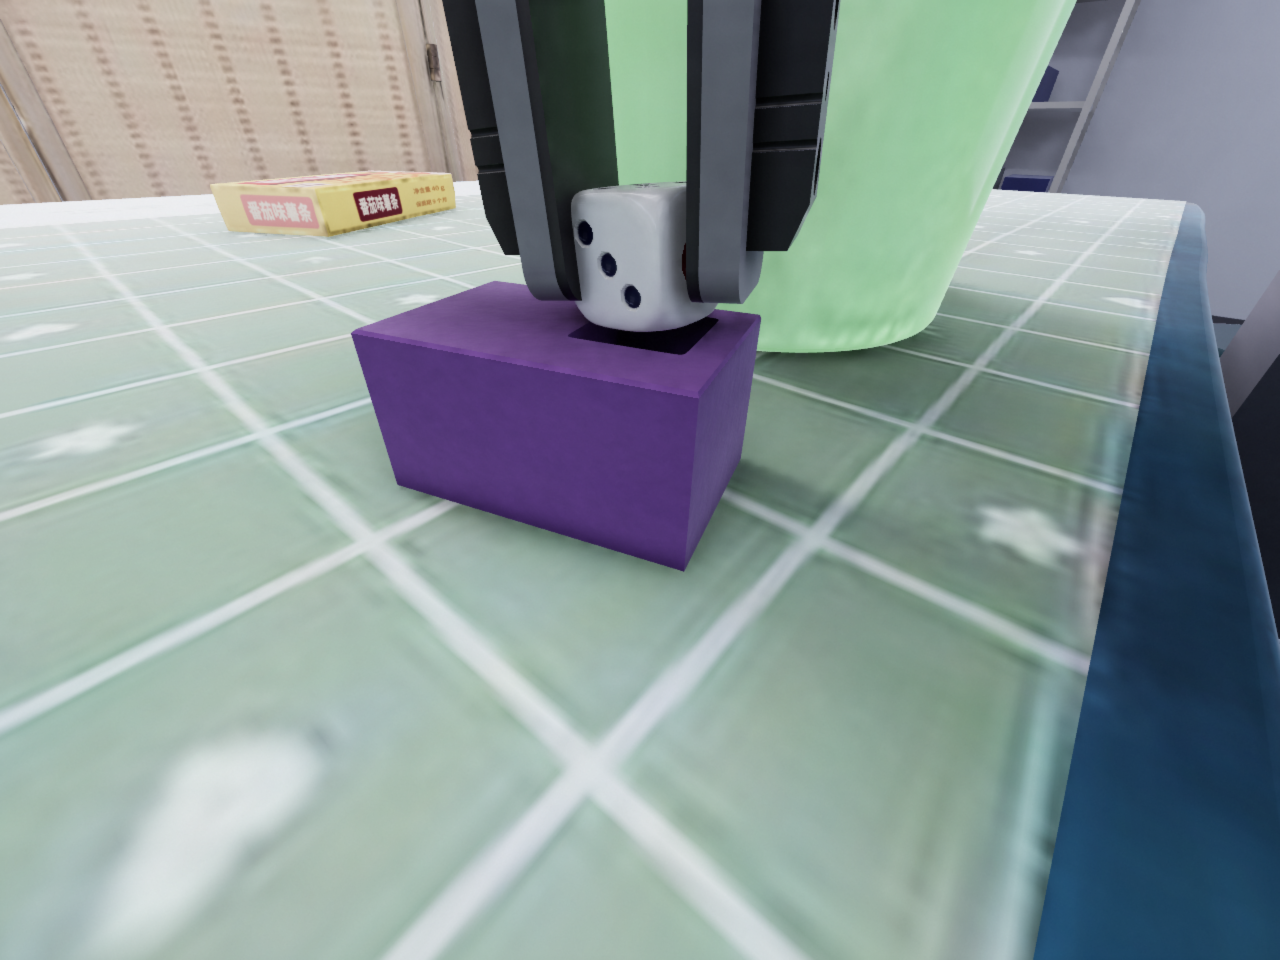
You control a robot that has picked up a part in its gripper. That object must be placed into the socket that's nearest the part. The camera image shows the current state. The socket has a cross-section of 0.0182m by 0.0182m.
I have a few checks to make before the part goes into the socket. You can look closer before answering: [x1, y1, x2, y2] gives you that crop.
[520, 160, 770, 410]
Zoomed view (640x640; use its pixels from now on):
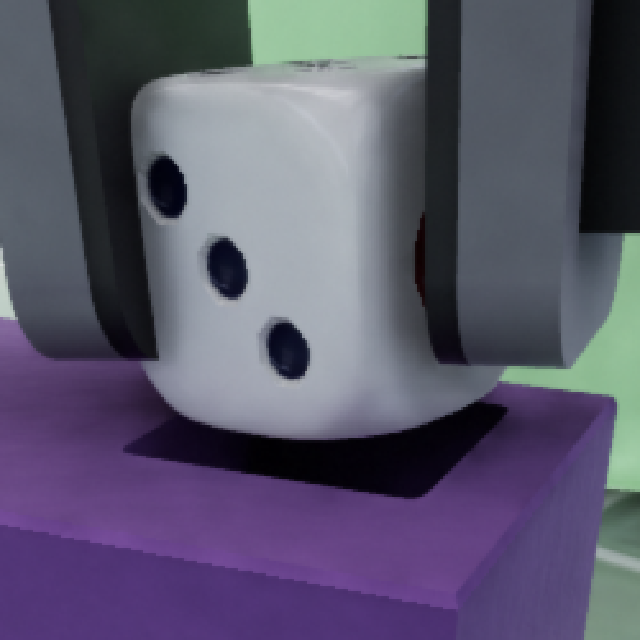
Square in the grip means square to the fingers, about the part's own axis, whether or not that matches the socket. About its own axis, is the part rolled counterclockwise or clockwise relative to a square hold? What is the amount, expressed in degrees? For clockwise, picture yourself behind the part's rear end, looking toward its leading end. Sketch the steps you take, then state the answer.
Across its leading end, its midline runs from (228, 384) to (456, 418)
Square in the fingers, that would run from (202, 397) to (478, 404)
So it's rolled about 20° clockwise
Answer: clockwise, 20°
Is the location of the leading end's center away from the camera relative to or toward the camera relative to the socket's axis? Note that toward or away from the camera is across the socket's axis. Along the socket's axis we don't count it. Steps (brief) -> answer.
Leading end at (335, 400), socket at (324, 428)
Gap along the axis ≈ 1.2 mm
Pushed straight in, it lands at (334, 421)
Its miss has a component of 7.4 px away from the camera
Scale that way ≈ 5.17 px/mm
Offset = 7.4 / 5.17 = 1.4 mm
Answer: away
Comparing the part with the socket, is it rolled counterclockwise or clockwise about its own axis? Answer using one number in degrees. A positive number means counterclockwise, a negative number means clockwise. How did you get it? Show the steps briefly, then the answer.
Across its leading end, its midline runs from (228, 384) to (456, 418)
Matched to the socket, that would run from (206, 394) to (475, 406)
So it's rolled about 16° clockwise
Answer: -16
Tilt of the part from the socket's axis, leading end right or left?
right
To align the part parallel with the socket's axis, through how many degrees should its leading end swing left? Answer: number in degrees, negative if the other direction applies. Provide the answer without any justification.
+5
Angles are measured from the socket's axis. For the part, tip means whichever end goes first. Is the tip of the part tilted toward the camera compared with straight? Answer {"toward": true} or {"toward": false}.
{"toward": true}
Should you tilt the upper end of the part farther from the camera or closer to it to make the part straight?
closer
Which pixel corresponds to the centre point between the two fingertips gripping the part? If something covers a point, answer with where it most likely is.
(332, 194)
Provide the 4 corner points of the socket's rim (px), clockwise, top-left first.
(114, 451), (251, 371), (513, 406), (419, 501)
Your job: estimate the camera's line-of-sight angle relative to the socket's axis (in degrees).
73°
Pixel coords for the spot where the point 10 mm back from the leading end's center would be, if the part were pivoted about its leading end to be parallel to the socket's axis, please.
(340, 219)
